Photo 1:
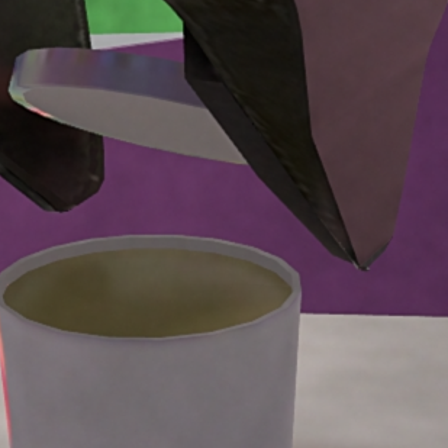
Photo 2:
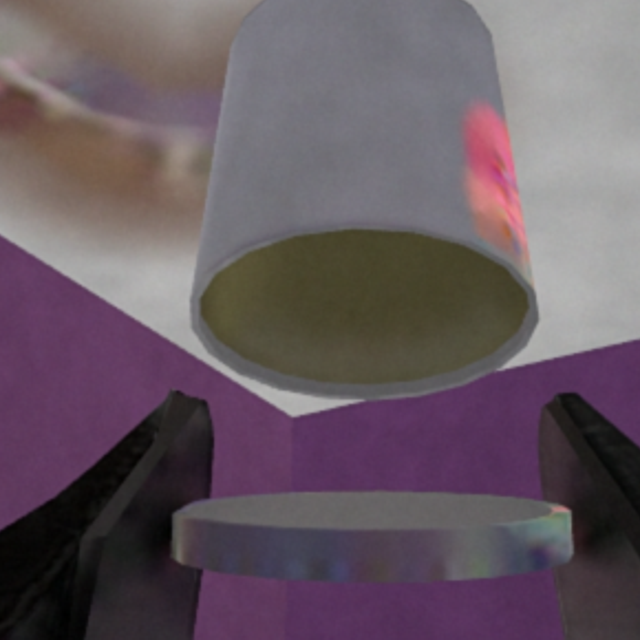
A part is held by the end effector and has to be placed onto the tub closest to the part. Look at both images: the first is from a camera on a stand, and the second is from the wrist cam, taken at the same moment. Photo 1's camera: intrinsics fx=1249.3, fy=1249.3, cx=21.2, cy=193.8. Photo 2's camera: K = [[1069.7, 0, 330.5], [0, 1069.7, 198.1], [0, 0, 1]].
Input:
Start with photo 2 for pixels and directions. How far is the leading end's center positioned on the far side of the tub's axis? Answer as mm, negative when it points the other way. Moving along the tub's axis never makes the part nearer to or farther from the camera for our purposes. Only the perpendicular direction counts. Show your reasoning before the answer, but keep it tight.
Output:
Photo 2: leading end at (369, 507), tub at (363, 324)
Photo 1: leading end at (170, 128), tub at (145, 281)
Let g be the gap along the axis, d the offset away from photo 2's camera, and s the offset to the right in photo 2
s ≈ 0.6 mm
In photo 2 it looks 22.1 mm out along the axis: 0.87 g + 0.49 d = 22.1
In photo 1 it looks 4.2 mm across the axis (right is positive): 0.55 d - 0.83 s = 4.2
Solving: g = 20.6 mm, d = 8.5 mm
Answer: 8.5
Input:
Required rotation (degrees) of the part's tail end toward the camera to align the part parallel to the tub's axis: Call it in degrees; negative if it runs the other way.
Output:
26
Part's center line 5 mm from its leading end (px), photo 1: (177, 95)
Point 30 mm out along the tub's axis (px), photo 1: (139, 74)
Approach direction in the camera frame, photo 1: [0.05, 0.96, 0.27]
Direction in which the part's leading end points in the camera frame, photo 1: [-0.22, 0.97, -0.08]
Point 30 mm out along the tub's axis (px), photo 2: (364, 563)
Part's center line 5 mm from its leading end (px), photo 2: (370, 550)
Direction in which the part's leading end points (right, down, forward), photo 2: [0.00, -0.98, 0.19]
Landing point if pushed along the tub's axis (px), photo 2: (368, 355)
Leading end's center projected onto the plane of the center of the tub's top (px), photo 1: (173, 263)
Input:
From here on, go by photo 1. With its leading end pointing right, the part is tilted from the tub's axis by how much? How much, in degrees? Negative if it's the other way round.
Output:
-14
